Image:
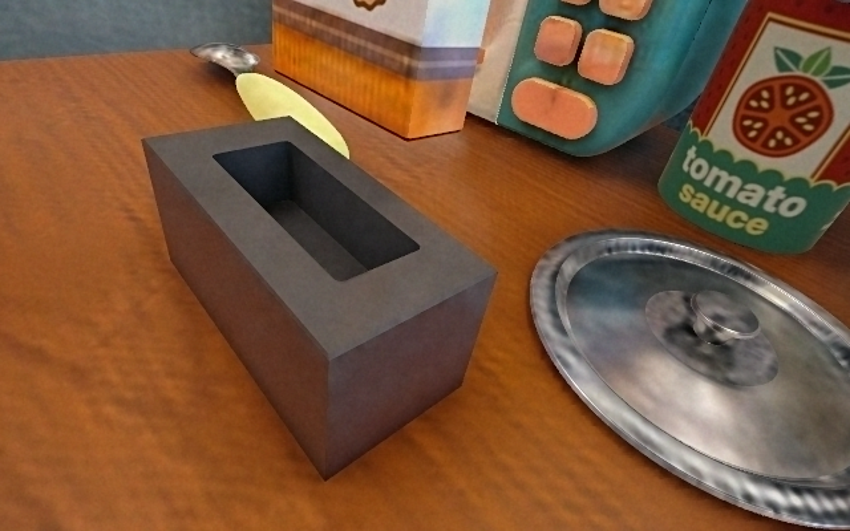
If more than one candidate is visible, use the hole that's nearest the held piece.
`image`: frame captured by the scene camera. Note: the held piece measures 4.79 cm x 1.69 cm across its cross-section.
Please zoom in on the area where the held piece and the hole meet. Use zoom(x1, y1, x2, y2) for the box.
zoom(90, 0, 600, 510)
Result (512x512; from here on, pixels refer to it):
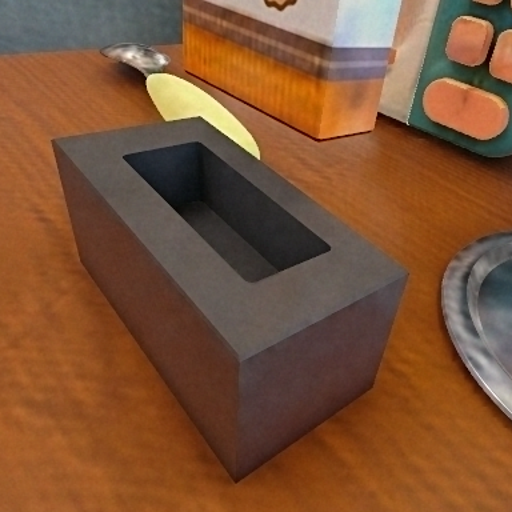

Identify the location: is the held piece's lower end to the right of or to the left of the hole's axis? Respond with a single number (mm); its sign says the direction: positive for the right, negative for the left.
10

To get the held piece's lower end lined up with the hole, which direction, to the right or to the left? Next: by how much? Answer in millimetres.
Left, 10 mm

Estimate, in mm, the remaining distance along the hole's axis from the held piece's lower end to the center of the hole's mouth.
13 mm

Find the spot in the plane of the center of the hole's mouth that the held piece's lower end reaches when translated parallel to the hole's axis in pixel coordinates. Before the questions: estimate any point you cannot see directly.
(268, 153)

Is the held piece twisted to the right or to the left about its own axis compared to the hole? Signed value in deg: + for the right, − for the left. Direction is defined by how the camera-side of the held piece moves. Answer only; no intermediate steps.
3

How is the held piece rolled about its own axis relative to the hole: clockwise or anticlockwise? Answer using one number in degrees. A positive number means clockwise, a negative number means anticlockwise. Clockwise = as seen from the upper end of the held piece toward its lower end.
-3

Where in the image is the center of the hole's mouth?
(218, 198)

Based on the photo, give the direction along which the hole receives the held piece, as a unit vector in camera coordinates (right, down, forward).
[-0.15, 0.77, 0.62]

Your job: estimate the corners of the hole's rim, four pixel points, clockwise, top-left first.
(120, 155), (198, 140), (334, 249), (249, 284)

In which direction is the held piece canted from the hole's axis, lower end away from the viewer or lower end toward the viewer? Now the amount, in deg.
Toward, 4°

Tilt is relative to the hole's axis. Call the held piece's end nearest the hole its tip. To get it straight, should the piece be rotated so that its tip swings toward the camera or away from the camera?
Away from the camera

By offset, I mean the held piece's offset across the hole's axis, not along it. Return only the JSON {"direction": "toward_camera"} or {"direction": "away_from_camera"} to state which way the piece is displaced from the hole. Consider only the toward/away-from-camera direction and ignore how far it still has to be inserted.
{"direction": "away_from_camera"}

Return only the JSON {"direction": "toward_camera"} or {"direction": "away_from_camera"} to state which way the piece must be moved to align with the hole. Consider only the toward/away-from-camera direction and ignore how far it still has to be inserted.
{"direction": "toward_camera"}

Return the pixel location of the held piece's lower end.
(272, 102)

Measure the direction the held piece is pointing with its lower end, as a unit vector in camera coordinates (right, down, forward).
[-0.17, 0.81, 0.56]
